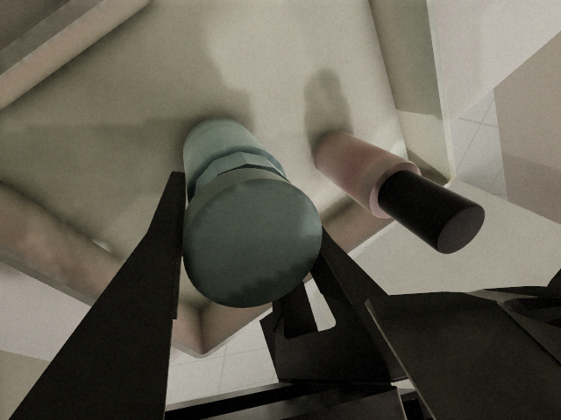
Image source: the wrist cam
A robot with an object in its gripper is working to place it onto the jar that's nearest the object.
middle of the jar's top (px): [249, 212]
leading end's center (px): [246, 227]
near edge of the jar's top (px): [229, 168]
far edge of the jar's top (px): [264, 247]
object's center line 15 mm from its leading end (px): [259, 248]
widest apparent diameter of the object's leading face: 125 px
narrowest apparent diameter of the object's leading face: 109 px
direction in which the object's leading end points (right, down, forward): [-0.36, -0.35, 0.86]
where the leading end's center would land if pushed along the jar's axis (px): [243, 220]
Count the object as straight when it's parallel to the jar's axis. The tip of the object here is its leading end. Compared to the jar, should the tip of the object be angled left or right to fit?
Right.
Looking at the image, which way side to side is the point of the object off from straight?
Left
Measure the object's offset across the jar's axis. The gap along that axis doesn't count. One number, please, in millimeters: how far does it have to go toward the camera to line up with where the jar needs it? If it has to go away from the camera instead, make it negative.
+2 mm
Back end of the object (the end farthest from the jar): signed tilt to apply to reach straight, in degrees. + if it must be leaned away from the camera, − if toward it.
7°
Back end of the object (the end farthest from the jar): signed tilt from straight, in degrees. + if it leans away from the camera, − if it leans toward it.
-7°
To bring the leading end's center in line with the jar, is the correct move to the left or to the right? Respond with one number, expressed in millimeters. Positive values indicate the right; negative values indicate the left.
3
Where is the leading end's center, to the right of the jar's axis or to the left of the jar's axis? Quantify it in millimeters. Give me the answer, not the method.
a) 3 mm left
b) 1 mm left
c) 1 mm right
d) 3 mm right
a
